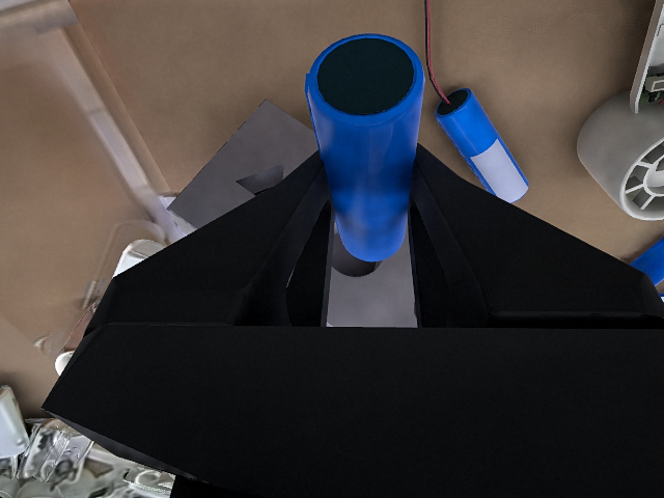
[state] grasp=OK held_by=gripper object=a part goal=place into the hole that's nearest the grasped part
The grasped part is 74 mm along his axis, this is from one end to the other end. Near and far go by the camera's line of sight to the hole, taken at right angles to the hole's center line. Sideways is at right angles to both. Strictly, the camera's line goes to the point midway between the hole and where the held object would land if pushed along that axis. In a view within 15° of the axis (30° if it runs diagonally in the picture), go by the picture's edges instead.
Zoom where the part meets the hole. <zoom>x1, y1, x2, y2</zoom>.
<zoom>200, 70, 520, 390</zoom>
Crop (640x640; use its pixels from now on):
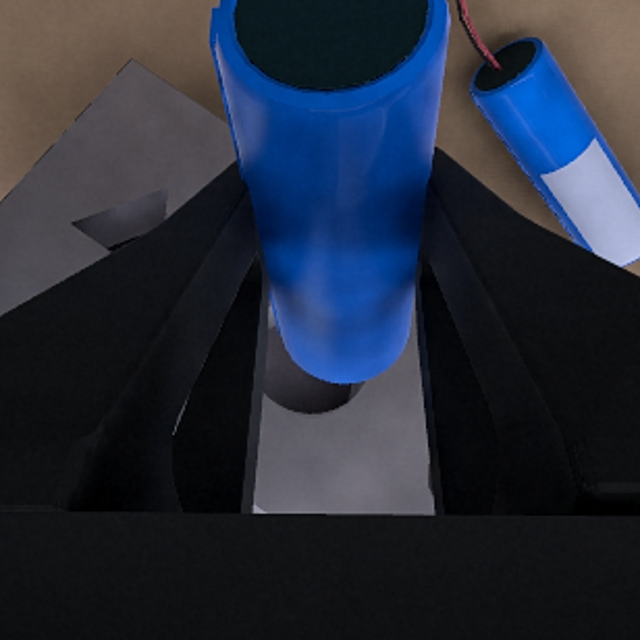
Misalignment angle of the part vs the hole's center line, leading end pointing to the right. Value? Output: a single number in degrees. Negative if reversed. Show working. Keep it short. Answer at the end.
Leading end at (343, 327)
50 mm back along its center line: (334, 160)
If it were straight, that would be at (427, 195)
The difference has a component of 97.9 px to the left
At about 8.48 px/mm, that's 97.9 / 8.48 = 11.5 mm
Its rear end leans asin(11.5 / 50) = 13° that way, so its leading end points to the right
Answer: +13
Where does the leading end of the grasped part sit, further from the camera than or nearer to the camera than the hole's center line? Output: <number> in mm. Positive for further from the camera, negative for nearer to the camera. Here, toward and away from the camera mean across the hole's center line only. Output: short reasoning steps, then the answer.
Leading end at (343, 327), hole at (308, 353)
Gap along the axis ≈ 33.1 mm
Pushed straight in, it lands at (312, 375)
Its miss has a component of 16.7 px nearer to the camera
Scale that way ≈ 4.49 px/mm
Offset = 16.7 / 4.49 = 3.7 mm
Answer: -3.7
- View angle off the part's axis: 23°
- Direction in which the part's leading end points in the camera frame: [0.11, 0.36, 0.93]
